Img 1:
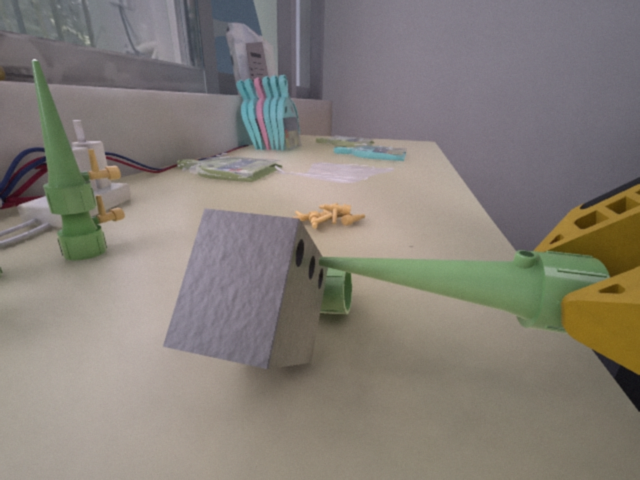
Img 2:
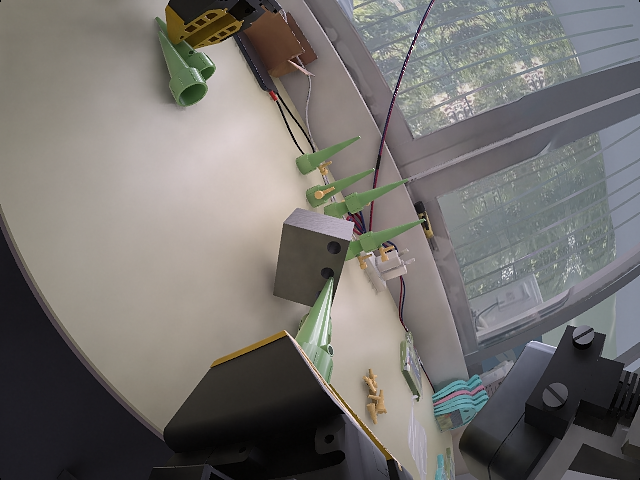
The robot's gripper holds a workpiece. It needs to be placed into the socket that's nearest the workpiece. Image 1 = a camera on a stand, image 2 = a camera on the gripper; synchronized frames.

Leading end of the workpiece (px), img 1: x=317, y=260
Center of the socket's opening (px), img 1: x=311, y=267
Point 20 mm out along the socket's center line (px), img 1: x=357, y=274
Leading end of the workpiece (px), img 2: x=331, y=278
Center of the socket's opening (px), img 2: x=327, y=273
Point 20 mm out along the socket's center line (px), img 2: x=322, y=287
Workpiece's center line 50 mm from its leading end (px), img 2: x=318, y=320
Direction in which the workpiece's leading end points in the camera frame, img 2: [0.20, -0.40, 0.89]
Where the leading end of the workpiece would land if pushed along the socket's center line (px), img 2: x=331, y=277
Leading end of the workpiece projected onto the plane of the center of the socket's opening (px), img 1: x=314, y=260
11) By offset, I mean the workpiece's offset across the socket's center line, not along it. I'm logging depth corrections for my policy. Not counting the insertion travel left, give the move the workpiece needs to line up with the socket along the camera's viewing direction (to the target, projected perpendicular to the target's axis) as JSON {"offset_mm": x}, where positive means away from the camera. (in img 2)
{"offset_mm": -2}
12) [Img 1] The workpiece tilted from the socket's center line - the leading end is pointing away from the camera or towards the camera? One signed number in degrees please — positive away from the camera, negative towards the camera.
0
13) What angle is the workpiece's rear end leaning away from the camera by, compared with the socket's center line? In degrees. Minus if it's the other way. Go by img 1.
0
